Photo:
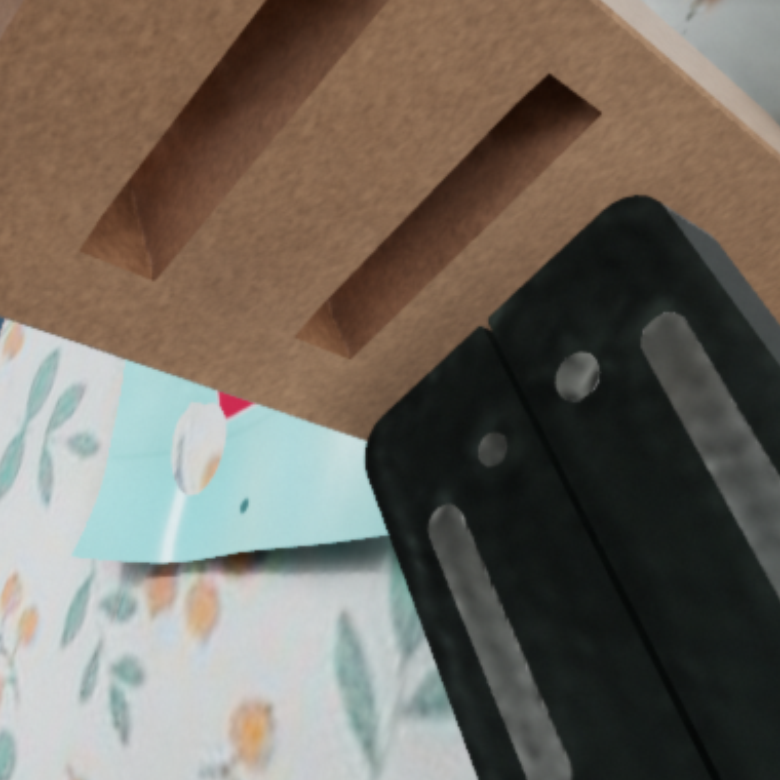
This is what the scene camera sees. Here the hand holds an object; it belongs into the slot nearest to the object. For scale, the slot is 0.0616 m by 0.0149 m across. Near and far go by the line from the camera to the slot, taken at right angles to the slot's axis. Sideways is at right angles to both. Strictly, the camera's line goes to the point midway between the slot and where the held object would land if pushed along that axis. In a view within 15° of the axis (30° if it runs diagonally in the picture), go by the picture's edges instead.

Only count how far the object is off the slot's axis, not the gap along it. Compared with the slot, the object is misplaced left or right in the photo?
Right
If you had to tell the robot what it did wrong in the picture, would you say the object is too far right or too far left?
I'd say it's too far right.
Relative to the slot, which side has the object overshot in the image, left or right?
Right
